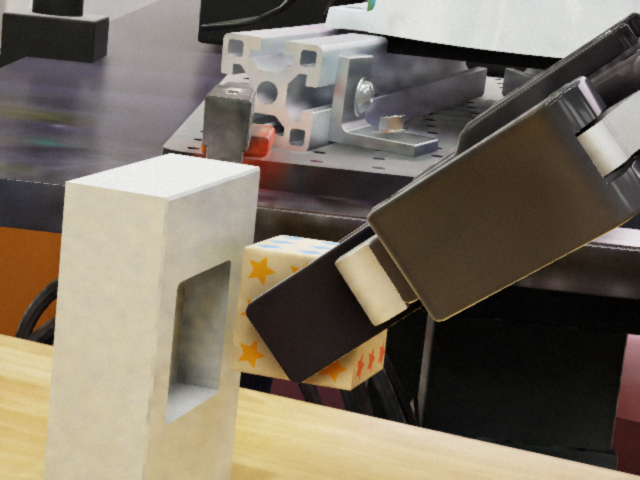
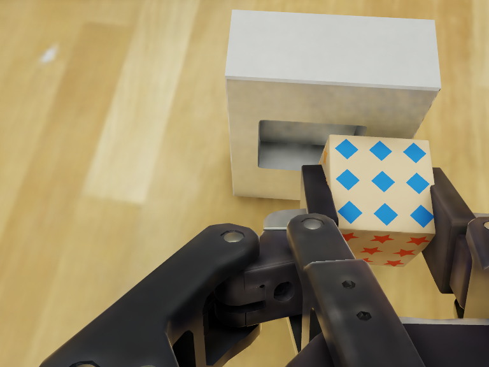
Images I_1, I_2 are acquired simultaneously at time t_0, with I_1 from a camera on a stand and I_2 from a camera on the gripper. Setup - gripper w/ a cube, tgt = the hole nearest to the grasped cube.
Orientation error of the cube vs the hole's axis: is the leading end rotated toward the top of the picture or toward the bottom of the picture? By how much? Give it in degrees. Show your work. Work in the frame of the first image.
Leading end at (254, 300)
10 mm back along its center line: (293, 306)
If it were straight, that would be at (292, 307)
The difference has a component of 0.8 px toward the top of the picture
At about 4.16 px/mm, that's 0.8 / 4.16 = 0.2 mm
Its tail end leans asin(0.2 / 10) = 1° that way, so its leading end points toward the bottom of the picture
So: Down, 1 deg
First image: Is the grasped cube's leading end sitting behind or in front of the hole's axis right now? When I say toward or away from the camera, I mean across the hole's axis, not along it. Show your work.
The first image: leading end at (254, 300), hole at (199, 340)
The second image: leading end at (366, 158), hole at (307, 148)
Let g be the gap along the axis, d the offset away from the first image's camera, and s the offset downward in the first image
s ≈ -11.6 mm
In the first image it looks 11.2 mm out along the axis: 0.94 g + 0.34 d + 0.01 s = 11.2
In the second image it looks 18.7 mm across the axis (right is positive): 0.94 d - 0.34 s = 18.7
Solving: g = 6.4 mm, d = 15.7 mm
So: Behind
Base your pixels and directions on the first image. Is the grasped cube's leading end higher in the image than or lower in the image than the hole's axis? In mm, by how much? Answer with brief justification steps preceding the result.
Leading end at (254, 300), hole at (199, 340)
Gap along the axis ≈ 6.3 mm
Pushed straight in, it lands at (229, 296)
Its miss has a component of 48.7 px toward the top of the picture
Scale that way ≈ 4.19 px/mm
Offset = 48.7 / 4.19 = 11.6 mm
So: Higher, 11.6 mm
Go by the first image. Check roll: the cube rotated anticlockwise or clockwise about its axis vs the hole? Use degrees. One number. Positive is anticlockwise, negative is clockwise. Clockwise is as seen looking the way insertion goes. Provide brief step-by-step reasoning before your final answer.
Across its leading end, its midline runs from (248, 360) to (260, 239)
Matched to the hole, that would run from (249, 359) to (258, 239)
So it's rolled about 3° clockwise
So: -3
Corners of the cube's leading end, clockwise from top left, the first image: (239, 245), (279, 233), (267, 350), (226, 371)
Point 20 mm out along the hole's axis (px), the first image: (279, 354)
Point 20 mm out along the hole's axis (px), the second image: (306, 203)
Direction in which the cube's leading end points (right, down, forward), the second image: [0.07, -0.90, 0.44]
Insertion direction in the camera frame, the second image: [0.07, -0.90, 0.42]
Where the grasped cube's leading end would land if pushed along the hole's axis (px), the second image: (366, 141)
